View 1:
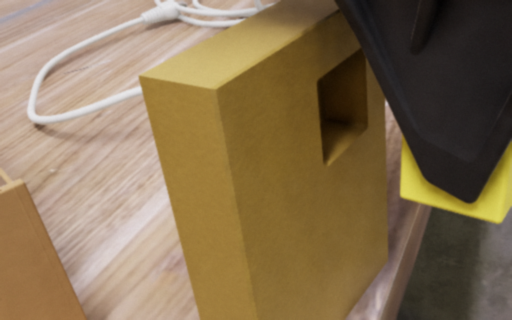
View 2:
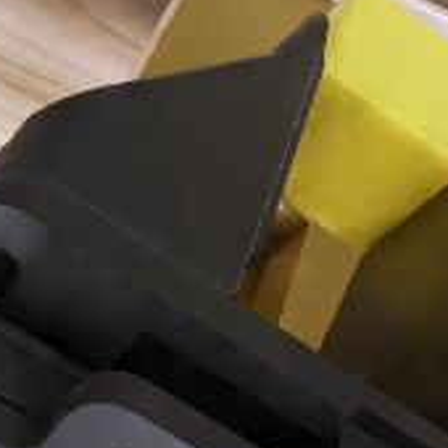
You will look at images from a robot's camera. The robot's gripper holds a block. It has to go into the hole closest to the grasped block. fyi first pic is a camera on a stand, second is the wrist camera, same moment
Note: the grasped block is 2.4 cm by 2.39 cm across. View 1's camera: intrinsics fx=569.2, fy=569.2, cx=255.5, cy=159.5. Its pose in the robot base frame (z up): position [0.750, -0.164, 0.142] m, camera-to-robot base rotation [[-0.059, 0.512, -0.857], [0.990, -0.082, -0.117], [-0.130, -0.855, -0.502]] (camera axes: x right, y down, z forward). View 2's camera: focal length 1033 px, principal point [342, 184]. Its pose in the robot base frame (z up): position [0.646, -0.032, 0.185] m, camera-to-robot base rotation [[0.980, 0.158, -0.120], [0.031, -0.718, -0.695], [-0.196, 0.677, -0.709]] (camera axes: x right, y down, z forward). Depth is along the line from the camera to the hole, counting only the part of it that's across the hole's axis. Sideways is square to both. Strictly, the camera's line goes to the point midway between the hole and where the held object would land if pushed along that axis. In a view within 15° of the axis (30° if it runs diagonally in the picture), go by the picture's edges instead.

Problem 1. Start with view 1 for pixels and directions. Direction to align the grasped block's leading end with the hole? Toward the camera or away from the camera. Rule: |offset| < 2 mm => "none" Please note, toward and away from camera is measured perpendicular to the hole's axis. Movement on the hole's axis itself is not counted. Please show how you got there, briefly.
View 1: leading end at [419, 135], hole at [344, 106]
View 2: leading end at [318, 161], hole at [228, 237]
Let g be the gap along the axis, d the offset away from view 1's camera, and s the offset downward in view 1
s ≈ 3.7 mm
In view 1 it looks 19.5 mm out along the axis: 0.89 g + 0.45 d - 0.01 s = 19.5
In view 2 it looks 1.6 mm across the axis (down is positive): -0.98 d + 0.2 s = 1.6
Solving: g = 22.4 mm, d = -0.9 mm
Answer: none
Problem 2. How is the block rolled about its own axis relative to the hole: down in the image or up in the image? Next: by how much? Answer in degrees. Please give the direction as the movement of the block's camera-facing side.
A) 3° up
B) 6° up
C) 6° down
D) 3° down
A
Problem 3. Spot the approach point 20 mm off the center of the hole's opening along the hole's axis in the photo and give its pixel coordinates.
[415, 119]
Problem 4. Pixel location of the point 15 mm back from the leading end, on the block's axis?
[481, 147]
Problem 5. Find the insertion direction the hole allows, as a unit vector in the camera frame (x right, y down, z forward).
[-0.80, -0.21, 0.56]
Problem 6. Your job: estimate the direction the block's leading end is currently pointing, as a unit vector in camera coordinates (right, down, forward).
[-0.80, -0.22, 0.56]
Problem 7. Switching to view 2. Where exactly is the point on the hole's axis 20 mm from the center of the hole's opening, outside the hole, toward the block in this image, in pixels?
[292, 173]
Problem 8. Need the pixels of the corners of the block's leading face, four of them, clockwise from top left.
[276, 72], [395, 157], [363, 258], [229, 167]
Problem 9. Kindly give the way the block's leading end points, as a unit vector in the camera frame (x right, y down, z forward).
[-0.56, 0.53, 0.64]
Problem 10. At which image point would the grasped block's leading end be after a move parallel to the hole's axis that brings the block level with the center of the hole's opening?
[245, 233]
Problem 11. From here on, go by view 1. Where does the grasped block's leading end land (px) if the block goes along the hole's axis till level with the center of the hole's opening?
[340, 120]
